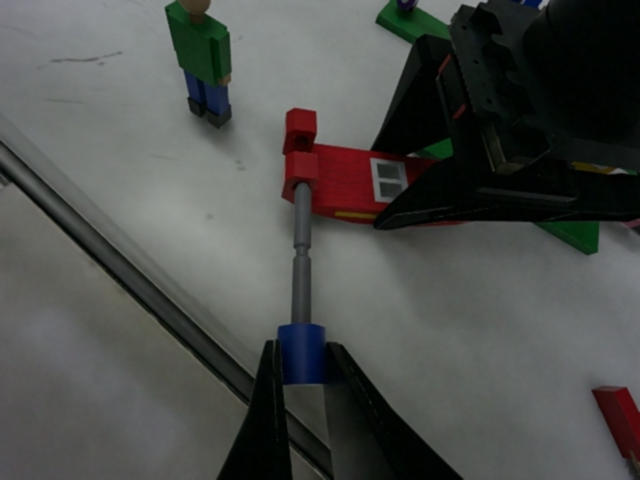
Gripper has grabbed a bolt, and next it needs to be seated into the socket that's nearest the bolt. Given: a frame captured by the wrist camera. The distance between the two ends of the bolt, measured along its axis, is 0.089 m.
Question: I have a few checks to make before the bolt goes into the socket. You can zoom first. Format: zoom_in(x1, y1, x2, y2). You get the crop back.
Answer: zoom_in(240, 110, 380, 250)
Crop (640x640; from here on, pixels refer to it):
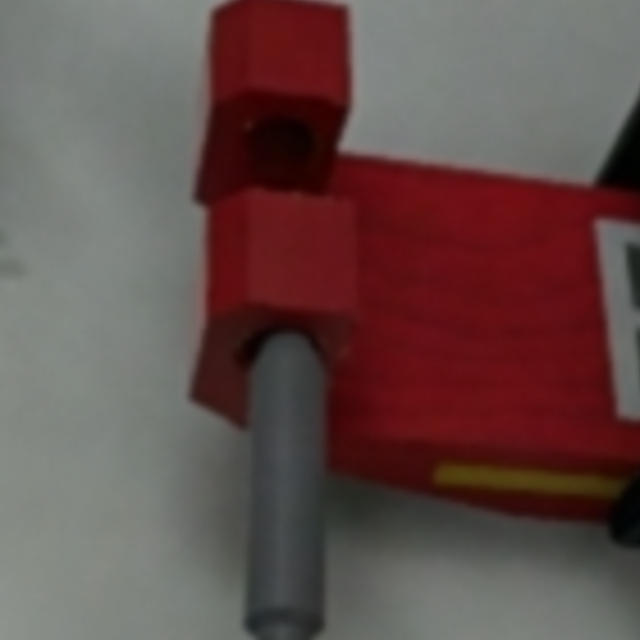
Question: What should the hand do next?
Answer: Swing the bolt's tail end 7° to the far side, pivoting on its leading end. Move the bolt 1 mm left and 4 mm to the far side. Then guide it straight in.
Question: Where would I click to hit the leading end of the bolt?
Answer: [288, 344]
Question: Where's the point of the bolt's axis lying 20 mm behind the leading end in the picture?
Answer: [286, 500]
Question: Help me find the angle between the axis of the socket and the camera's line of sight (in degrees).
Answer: 50
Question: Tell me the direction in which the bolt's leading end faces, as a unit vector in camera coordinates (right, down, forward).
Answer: [-0.02, -0.88, 0.47]
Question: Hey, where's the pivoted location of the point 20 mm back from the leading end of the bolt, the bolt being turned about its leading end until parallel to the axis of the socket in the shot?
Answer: [289, 511]
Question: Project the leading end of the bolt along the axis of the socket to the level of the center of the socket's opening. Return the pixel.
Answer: [286, 126]
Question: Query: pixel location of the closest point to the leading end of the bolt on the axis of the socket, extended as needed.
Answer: [280, 361]
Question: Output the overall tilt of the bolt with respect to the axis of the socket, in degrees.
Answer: 7
